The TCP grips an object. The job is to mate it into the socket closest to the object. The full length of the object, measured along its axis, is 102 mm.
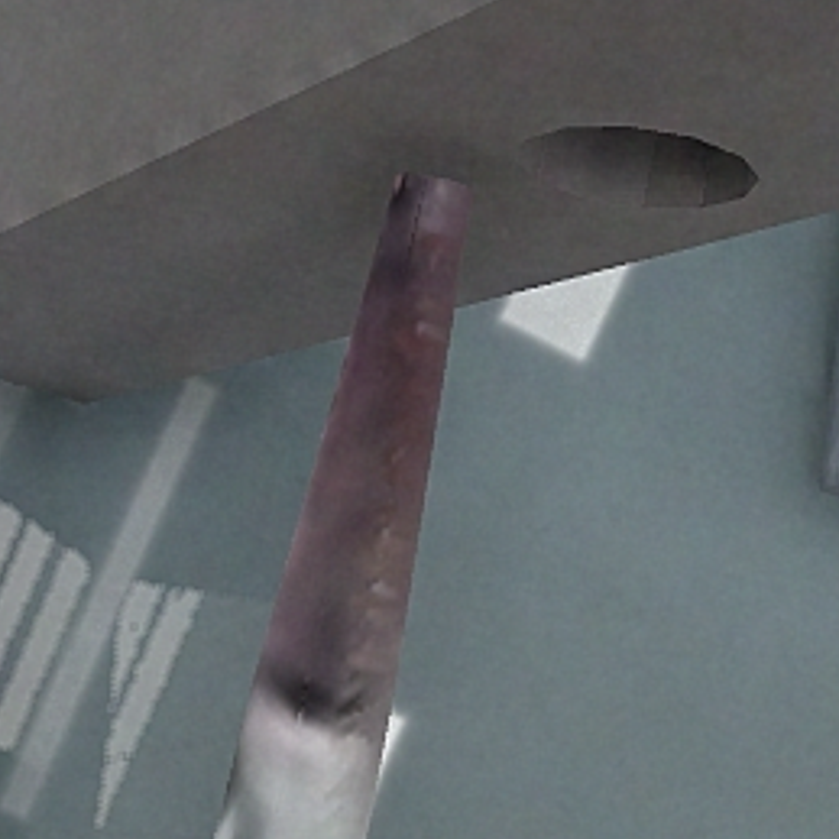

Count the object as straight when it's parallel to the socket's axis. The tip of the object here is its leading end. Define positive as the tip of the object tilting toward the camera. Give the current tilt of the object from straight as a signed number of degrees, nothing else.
8.2
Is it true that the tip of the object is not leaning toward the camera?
No
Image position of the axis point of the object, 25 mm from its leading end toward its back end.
[322, 689]
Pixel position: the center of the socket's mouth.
[635, 169]
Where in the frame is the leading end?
[434, 183]
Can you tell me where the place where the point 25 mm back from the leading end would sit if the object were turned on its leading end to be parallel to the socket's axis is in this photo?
[338, 690]
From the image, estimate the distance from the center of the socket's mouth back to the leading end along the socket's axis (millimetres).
1 mm
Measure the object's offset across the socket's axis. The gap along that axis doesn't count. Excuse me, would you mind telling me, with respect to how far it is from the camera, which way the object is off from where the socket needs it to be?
Too far from the camera
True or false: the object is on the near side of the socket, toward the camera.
False
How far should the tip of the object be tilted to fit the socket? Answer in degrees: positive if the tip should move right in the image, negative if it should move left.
-2.2°
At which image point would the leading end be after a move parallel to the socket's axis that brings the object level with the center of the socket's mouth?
[440, 155]
